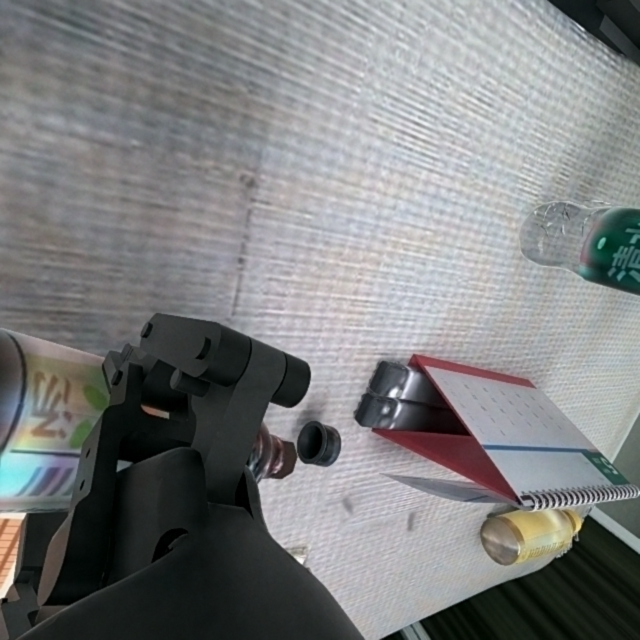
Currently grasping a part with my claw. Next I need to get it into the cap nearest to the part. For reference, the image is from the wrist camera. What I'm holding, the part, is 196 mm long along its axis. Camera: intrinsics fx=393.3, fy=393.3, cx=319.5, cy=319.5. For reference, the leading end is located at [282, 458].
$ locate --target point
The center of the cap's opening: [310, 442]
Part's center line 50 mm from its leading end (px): [222, 449]
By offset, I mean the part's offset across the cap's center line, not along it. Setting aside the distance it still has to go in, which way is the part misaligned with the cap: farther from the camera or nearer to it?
Nearer
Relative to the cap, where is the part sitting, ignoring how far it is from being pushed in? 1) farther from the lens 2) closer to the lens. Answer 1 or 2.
2
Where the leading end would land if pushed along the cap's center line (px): [318, 466]
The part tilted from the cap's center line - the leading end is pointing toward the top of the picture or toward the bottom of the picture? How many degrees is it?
Up, 2.6 degrees
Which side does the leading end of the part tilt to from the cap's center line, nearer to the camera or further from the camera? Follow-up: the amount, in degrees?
Further, 9.3 degrees
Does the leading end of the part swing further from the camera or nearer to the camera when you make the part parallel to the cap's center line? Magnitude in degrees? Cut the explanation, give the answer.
Nearer, 9.3 degrees
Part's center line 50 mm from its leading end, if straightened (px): [215, 443]
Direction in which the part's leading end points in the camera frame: [0.60, 0.35, 0.72]
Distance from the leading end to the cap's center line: 19.7 mm
